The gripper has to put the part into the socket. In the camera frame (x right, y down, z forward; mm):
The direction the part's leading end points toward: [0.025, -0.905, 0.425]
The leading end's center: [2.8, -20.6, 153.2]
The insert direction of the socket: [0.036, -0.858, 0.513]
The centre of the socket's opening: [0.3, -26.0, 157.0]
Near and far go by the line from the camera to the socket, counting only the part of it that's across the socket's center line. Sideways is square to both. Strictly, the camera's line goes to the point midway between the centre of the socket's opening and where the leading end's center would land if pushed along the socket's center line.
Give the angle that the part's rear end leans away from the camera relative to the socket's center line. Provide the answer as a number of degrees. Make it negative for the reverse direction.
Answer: 6

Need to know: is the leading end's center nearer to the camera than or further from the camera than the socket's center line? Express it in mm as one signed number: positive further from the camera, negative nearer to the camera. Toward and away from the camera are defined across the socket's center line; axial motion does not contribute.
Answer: -1

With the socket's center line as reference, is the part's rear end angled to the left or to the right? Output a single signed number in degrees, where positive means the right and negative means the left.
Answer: 1

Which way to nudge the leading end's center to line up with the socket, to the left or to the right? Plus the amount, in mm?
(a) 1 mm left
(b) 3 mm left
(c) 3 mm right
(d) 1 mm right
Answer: b
